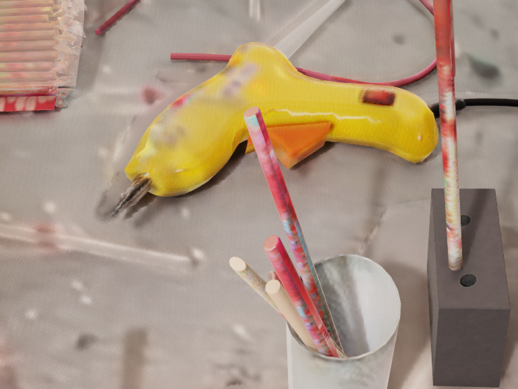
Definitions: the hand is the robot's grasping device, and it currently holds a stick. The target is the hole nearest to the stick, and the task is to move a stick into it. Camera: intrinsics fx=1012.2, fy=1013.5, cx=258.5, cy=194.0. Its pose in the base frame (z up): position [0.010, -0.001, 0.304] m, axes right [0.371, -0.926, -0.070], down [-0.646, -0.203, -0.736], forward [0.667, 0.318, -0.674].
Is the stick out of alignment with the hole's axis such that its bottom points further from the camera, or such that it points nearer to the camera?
Further

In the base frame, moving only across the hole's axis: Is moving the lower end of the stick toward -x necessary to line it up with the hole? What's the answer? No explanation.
Yes

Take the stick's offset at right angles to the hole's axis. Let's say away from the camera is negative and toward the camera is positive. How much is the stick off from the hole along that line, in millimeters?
-3.4 mm

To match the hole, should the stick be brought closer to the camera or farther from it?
Closer

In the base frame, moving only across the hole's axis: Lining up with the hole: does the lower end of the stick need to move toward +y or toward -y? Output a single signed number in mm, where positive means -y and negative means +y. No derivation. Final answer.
+5.1

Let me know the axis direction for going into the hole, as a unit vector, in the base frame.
[0.00, 0.00, -1.00]

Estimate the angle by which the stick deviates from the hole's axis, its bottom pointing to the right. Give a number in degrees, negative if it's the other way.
+5

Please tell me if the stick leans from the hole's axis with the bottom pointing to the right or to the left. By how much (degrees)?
5 degrees right

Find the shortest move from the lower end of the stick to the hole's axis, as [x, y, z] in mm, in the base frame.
[-2.6, -5.1, 0.0]

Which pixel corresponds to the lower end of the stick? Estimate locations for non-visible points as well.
(455, 266)

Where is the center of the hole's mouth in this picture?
(468, 280)

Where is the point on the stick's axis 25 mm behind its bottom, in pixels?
(453, 217)

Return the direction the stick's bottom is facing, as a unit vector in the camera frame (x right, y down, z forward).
[0.17, 0.68, 0.71]

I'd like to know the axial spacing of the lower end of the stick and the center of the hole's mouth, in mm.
2.8

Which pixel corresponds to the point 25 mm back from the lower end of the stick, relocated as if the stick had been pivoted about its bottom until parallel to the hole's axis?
(460, 213)

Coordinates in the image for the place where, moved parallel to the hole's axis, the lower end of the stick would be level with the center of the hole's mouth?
(455, 271)
